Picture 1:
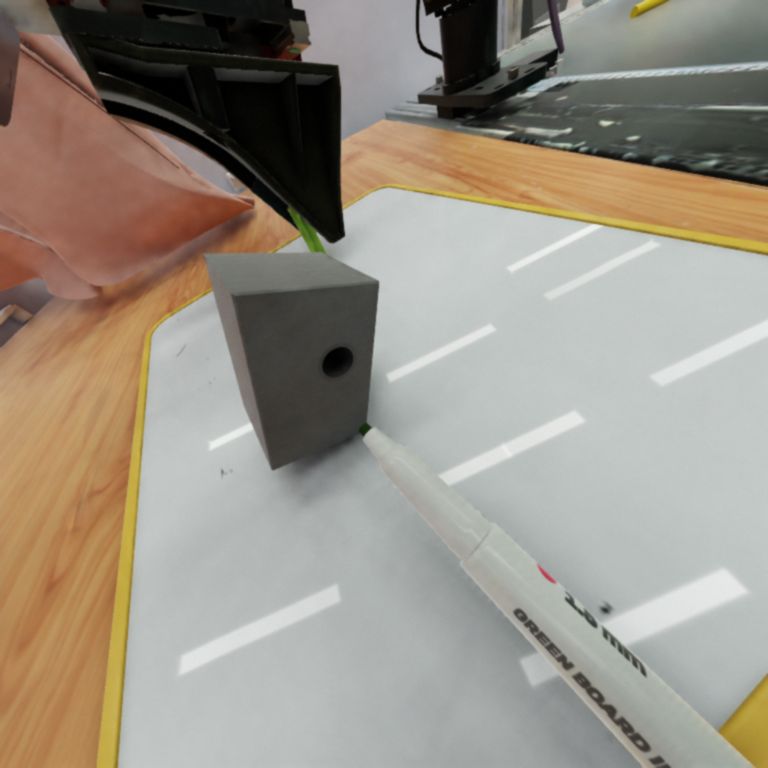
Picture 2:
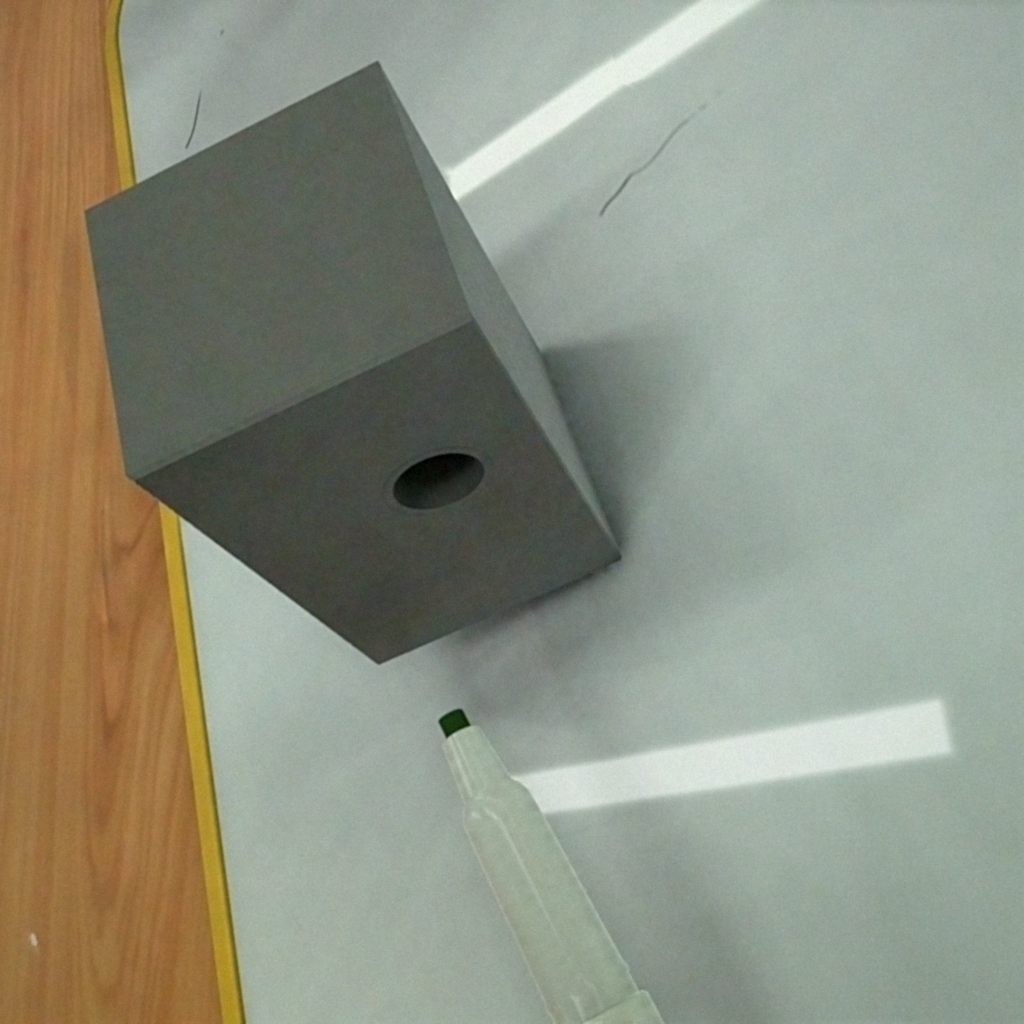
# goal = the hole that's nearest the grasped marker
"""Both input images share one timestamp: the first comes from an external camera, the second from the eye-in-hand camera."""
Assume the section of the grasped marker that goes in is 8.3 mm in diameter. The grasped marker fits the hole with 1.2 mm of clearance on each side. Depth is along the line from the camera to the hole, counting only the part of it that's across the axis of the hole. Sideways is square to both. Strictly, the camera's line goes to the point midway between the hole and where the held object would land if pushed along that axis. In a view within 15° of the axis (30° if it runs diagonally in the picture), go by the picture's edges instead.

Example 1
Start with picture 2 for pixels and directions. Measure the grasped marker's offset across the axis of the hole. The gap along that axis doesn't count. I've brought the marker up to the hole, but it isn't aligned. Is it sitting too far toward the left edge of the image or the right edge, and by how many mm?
The left edge, 6 mm
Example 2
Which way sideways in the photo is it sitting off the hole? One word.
left
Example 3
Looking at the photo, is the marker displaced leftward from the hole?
Yes
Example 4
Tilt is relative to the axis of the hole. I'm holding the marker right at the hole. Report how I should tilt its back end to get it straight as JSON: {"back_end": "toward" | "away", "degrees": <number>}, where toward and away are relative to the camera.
{"back_end": "toward", "degrees": 5}
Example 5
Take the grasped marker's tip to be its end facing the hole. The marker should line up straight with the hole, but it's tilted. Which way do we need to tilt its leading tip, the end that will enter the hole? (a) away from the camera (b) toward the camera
a
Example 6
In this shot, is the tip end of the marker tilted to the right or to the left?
It's tilted to the left.
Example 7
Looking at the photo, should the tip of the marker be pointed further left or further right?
It should be pointed further right.
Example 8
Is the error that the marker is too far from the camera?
Yes
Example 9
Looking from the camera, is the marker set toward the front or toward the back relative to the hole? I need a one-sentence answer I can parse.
It is set toward the back.
